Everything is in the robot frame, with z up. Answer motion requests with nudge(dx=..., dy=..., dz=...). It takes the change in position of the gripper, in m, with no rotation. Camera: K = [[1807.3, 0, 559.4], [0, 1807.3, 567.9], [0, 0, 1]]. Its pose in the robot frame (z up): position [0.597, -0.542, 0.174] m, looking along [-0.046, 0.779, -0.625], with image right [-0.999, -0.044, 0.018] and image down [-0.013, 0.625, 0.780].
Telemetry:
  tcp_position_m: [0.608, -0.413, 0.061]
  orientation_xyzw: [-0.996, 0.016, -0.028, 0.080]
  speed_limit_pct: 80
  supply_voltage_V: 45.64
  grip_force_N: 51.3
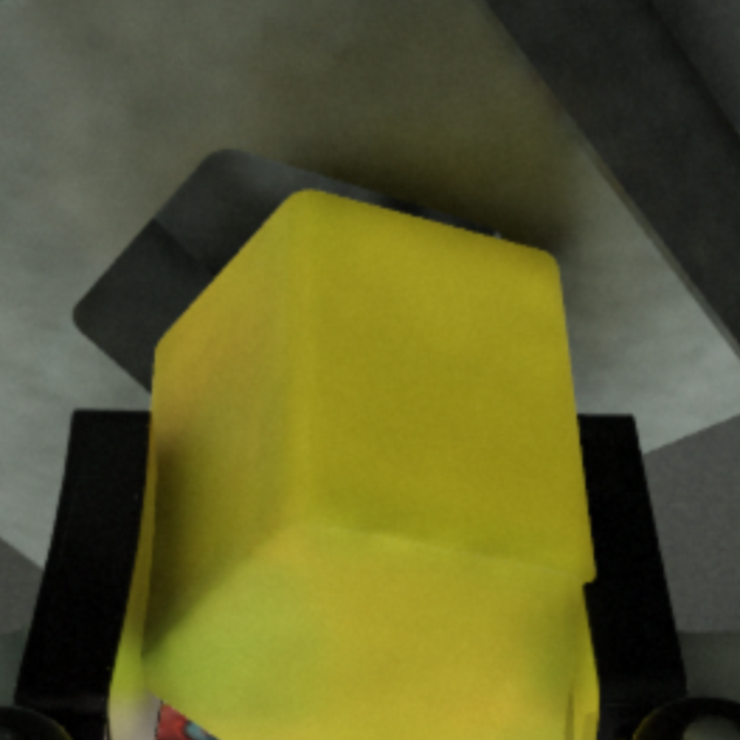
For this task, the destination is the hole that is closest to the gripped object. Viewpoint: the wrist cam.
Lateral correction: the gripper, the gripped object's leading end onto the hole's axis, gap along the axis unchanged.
nudge(dx=0.007, dy=0.000, dz=0.000)
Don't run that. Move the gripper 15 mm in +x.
nudge(dx=0.015, dy=0.000, dz=0.000)
